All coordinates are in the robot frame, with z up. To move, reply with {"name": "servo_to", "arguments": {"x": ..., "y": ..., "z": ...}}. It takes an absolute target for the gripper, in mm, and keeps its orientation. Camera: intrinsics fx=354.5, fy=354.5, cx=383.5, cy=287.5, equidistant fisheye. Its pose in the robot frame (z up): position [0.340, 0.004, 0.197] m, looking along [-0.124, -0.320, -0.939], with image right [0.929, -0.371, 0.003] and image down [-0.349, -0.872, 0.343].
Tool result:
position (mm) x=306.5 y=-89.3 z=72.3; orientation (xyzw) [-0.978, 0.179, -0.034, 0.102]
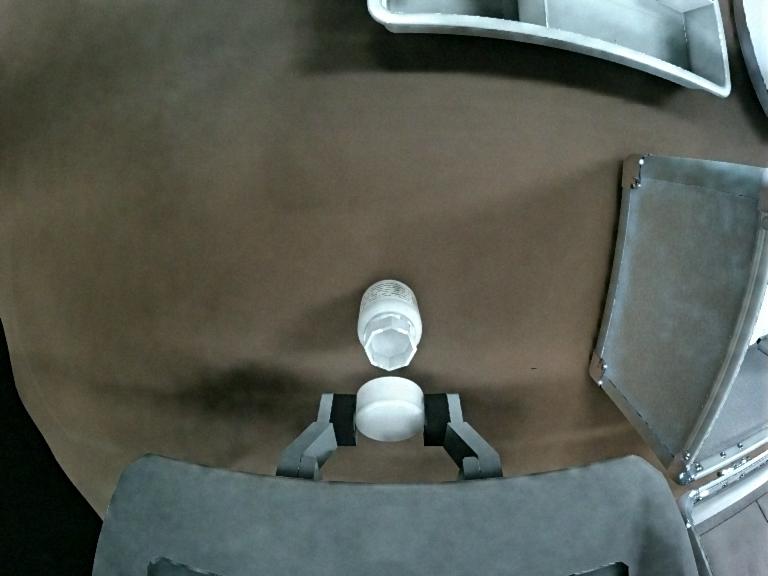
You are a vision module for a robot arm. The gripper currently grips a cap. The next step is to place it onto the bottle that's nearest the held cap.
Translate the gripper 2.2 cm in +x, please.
{"name": "servo_to", "arguments": {"x": 328.5, "y": -89.3, "z": 72.3}}
